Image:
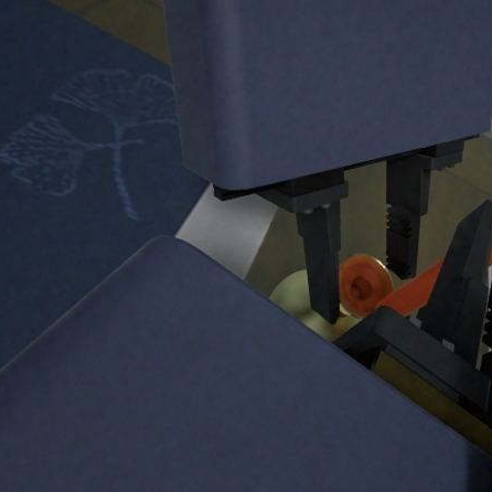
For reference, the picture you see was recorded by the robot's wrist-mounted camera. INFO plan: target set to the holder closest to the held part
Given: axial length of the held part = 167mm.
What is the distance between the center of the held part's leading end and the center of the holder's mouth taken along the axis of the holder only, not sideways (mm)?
1 mm

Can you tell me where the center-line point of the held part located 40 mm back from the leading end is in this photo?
[427, 285]

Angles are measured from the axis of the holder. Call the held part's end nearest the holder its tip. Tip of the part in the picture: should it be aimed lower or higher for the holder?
higher

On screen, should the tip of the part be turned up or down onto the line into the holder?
up

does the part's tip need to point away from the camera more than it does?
no

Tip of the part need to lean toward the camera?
Yes

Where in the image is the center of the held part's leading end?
[384, 312]

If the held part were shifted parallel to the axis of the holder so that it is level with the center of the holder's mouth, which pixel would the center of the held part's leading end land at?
[383, 313]

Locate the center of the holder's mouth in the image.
[366, 285]

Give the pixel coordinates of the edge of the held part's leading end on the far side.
[392, 307]
